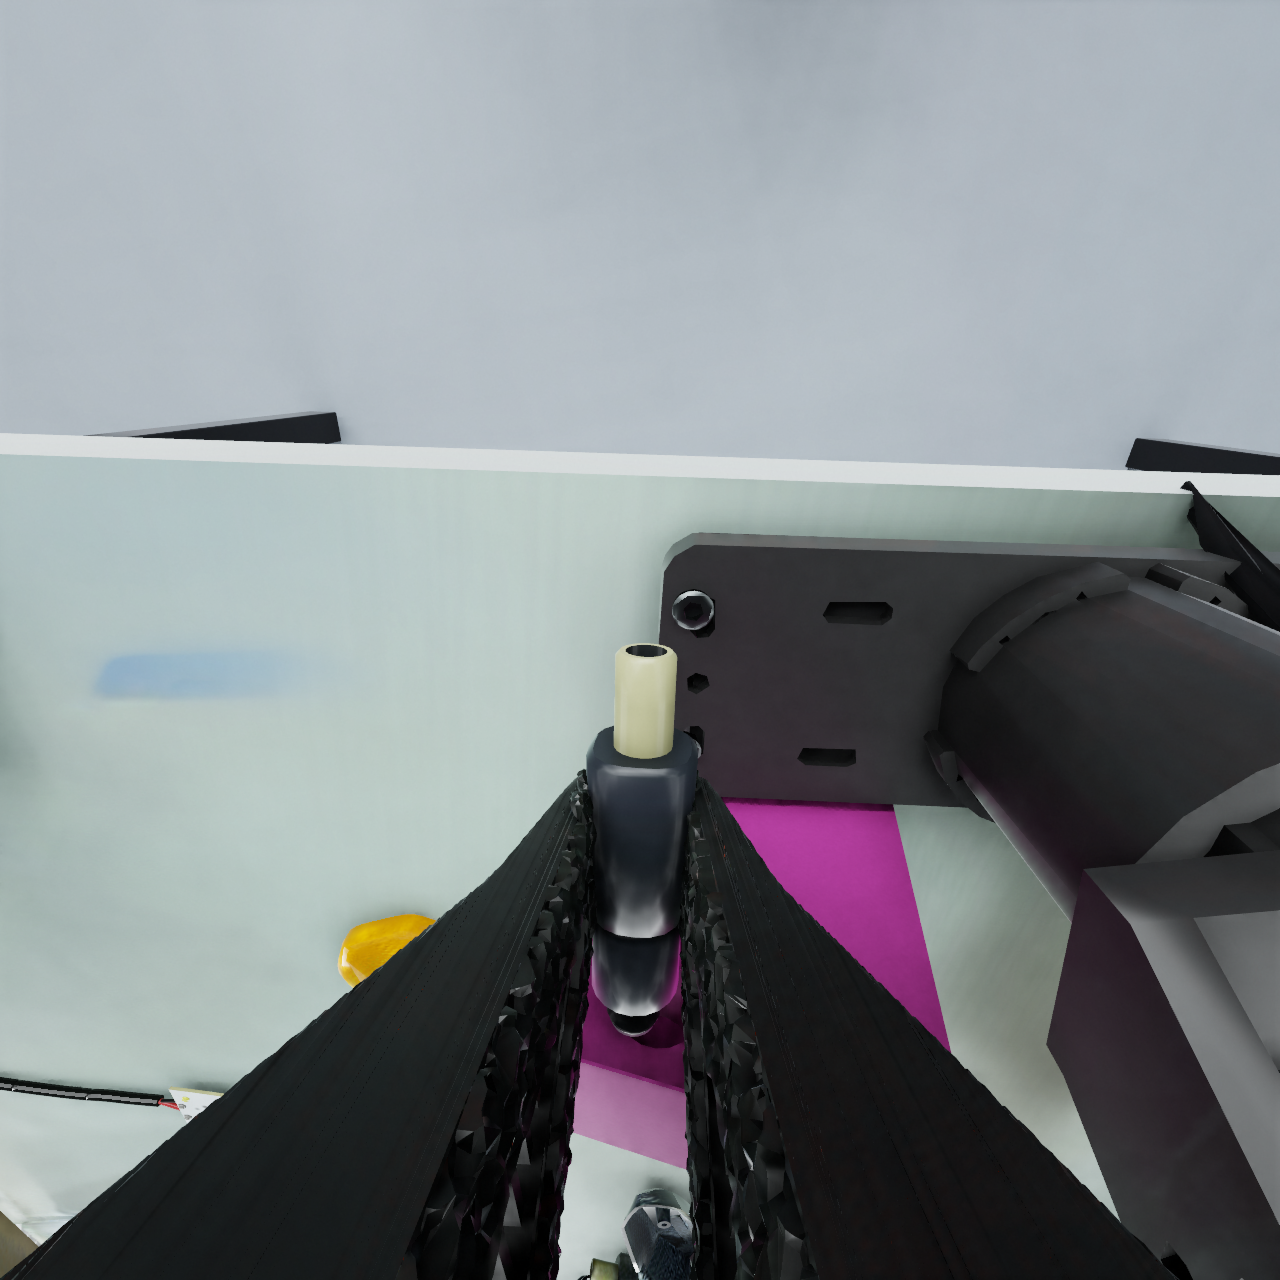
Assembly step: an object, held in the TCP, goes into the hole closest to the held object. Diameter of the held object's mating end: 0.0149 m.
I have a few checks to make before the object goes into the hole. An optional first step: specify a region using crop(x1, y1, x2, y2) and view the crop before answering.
crop(430, 740, 970, 1280)
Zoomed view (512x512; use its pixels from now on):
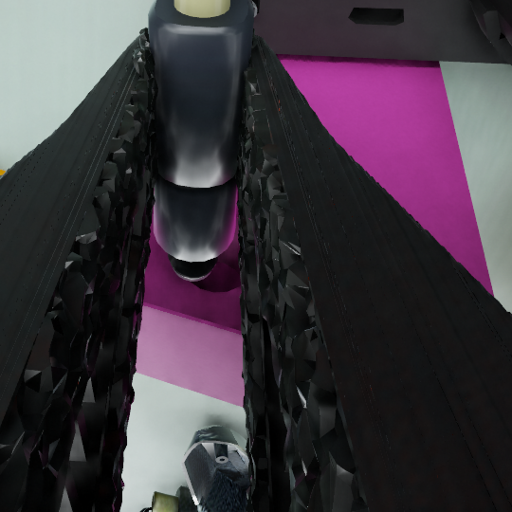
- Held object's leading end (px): [192, 261]
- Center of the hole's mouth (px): [215, 248]
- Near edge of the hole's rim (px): [213, 292]
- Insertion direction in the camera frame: [-0.04, 0.90, 0.43]
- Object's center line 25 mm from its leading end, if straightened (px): [198, 168]
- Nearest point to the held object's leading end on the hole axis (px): [216, 240]
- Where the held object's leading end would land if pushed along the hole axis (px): [192, 270]
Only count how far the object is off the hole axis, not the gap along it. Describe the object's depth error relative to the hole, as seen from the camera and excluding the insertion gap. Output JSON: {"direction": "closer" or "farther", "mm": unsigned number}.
{"direction": "closer", "mm": 5}
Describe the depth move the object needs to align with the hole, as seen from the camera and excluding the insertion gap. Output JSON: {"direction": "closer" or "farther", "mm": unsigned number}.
{"direction": "farther", "mm": 5}
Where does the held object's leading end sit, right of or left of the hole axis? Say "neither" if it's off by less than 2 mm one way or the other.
Left
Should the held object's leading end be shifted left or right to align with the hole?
Right
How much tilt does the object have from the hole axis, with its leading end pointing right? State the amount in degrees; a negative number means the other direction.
1
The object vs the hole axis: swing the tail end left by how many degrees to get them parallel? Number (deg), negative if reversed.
-1
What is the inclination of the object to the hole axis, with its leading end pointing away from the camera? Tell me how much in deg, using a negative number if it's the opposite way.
-9
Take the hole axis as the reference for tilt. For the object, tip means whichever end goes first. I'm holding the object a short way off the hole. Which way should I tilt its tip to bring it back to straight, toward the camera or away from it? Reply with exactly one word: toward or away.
away
